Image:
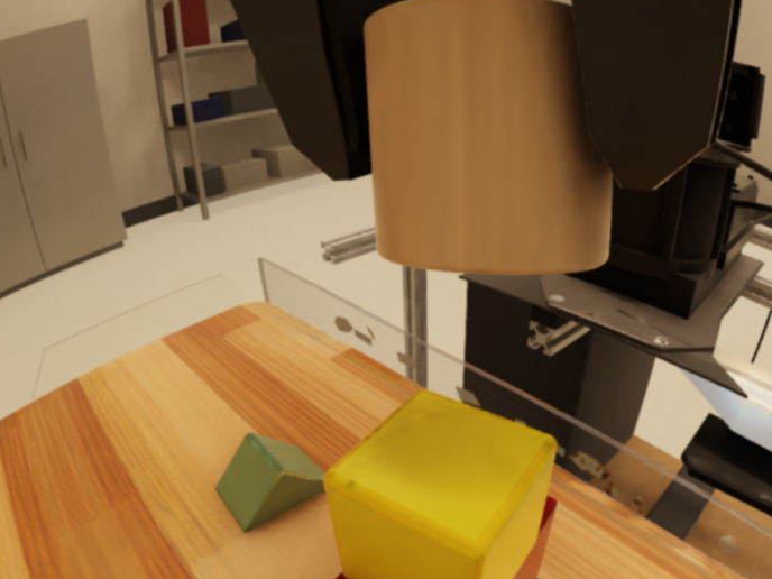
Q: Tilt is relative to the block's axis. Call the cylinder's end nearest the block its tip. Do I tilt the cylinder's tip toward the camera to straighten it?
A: No.
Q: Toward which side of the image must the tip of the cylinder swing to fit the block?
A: Left
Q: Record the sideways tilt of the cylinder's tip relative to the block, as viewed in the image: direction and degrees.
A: Right, 2°
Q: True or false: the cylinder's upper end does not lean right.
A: true
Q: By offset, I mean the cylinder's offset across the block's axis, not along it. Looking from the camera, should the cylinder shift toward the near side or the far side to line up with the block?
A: Near side
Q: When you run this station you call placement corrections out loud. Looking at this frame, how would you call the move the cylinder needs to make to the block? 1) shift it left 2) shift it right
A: 1
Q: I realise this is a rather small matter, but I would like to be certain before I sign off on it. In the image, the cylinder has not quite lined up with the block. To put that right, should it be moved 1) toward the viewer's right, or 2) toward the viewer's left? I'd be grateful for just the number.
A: 2
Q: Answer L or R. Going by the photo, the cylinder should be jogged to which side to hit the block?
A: L
